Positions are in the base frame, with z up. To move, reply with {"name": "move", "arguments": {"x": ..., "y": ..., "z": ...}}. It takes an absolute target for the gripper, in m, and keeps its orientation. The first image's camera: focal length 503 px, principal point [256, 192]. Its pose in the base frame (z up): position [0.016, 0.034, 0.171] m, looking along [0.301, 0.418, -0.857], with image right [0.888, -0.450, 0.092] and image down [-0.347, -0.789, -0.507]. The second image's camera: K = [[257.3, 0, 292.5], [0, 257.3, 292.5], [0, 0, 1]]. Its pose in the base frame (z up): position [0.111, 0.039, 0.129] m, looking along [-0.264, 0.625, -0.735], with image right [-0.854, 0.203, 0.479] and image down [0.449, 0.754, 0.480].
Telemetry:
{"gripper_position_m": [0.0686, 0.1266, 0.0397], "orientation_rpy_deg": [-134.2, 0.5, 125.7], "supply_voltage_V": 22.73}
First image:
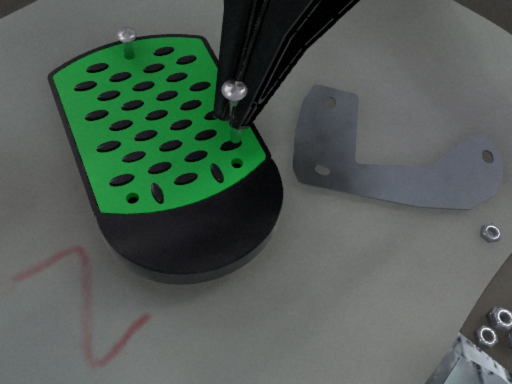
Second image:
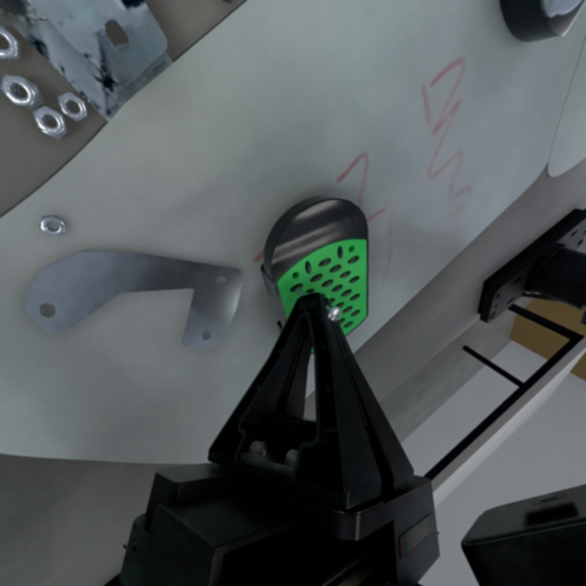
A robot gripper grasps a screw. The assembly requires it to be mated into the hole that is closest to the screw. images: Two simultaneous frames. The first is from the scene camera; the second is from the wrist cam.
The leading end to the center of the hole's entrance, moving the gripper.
{"name": "move", "arguments": {"x": 0.0660, "y": 0.1196, "z": 0.0352}}
